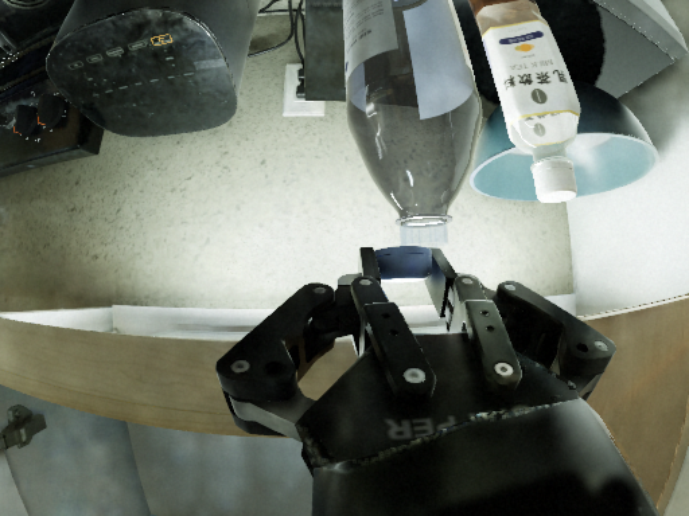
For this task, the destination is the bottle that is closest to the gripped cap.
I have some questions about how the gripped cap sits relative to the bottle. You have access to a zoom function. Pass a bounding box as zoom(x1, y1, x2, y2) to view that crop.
zoom(340, 200, 490, 350)
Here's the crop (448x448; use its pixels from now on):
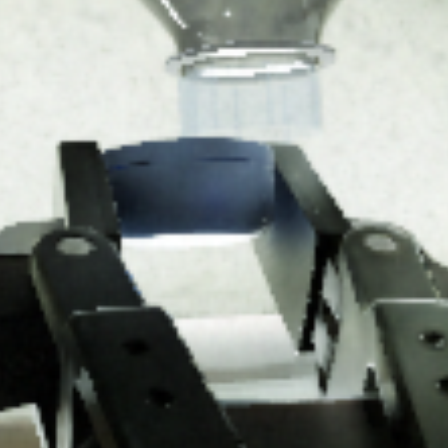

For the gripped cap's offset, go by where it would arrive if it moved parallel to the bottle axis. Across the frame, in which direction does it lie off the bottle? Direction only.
left

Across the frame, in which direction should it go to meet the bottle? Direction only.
right

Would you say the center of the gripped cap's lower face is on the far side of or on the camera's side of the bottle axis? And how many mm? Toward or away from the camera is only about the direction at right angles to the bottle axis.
Hard to tell from this view: probably between 23.0 mm to the camera's side and 1.0 mm to the far side. A closer look or another angle would help.

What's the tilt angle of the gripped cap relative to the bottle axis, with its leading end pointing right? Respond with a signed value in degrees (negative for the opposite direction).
-1.2

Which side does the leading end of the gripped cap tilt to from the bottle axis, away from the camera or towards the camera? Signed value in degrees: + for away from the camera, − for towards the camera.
4.1

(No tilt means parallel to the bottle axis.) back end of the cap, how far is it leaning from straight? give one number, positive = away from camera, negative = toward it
-4.1°

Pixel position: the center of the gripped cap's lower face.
(182, 155)

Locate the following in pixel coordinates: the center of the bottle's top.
(254, 137)

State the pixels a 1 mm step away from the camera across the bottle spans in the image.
0.7

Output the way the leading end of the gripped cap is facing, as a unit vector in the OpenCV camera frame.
[-0.02, -0.99, 0.17]

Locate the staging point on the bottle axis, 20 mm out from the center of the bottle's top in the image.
(258, 248)

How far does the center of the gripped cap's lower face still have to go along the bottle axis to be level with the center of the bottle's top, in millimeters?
3.3 mm
